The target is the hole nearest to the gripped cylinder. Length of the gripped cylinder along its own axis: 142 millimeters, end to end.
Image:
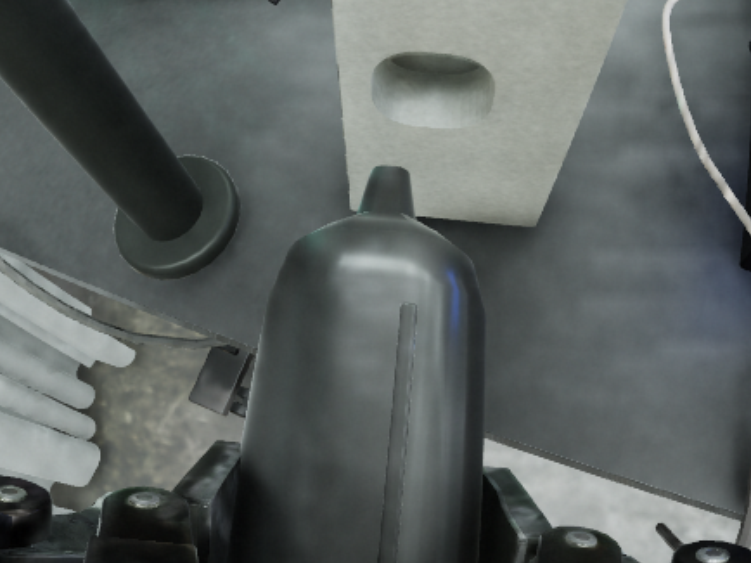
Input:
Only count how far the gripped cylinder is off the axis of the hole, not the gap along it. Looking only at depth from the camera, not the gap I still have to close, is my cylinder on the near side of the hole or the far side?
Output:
It's on the near side.
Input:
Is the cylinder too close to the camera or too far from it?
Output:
Too close
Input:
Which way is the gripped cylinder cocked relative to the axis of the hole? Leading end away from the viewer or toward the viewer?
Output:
Away
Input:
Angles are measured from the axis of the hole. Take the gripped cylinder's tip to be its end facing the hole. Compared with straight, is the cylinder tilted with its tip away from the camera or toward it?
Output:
It's tilted with its tip away from the camera.
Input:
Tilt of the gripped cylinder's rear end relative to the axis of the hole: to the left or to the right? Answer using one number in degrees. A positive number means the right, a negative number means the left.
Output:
1
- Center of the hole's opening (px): (432, 92)
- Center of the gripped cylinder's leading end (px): (390, 176)
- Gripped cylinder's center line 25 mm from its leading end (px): (381, 270)
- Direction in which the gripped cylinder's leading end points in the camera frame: [0.09, -0.91, 0.39]
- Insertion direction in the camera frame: [0.11, -0.93, 0.35]
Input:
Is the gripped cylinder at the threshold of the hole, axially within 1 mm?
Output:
No
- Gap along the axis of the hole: 29 mm
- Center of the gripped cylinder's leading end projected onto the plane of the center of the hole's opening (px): (400, 83)
